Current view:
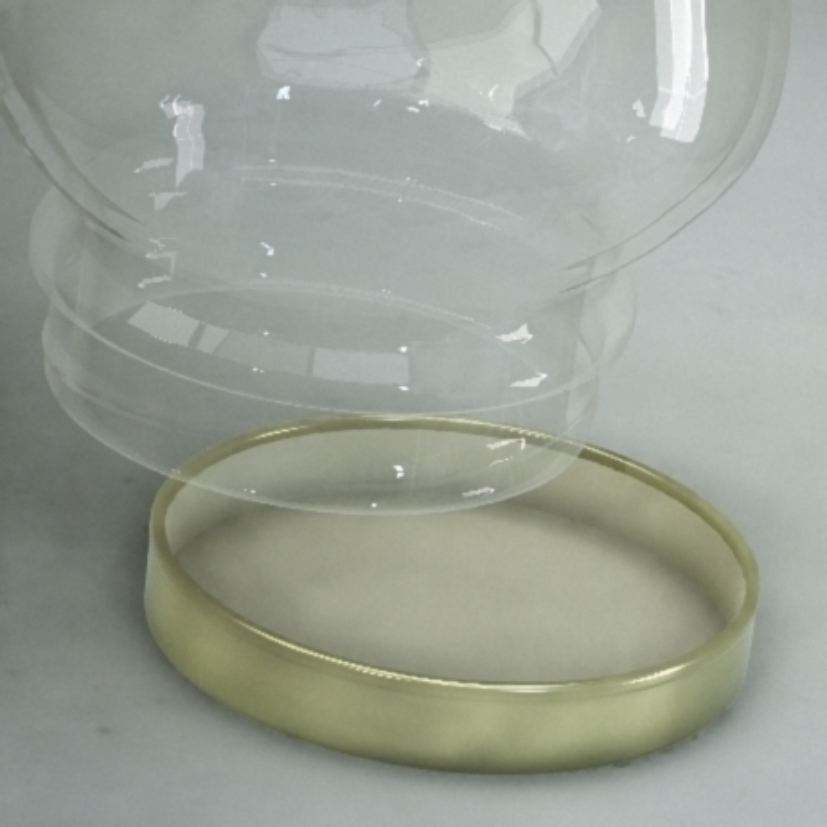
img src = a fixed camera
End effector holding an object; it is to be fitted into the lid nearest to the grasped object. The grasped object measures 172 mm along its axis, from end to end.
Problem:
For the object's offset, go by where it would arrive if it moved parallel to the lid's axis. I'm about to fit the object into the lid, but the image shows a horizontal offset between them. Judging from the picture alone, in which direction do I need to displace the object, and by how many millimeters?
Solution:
Right, 16.7 mm.
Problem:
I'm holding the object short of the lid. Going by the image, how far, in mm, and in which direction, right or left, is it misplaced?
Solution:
16.7 mm, left
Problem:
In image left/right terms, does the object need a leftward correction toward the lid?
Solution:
No
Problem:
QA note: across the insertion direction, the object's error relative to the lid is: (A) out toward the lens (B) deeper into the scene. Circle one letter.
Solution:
B
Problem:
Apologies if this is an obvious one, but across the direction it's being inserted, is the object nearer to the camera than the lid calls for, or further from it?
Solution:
further
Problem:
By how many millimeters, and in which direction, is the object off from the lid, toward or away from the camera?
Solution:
3.6 mm away from the camera
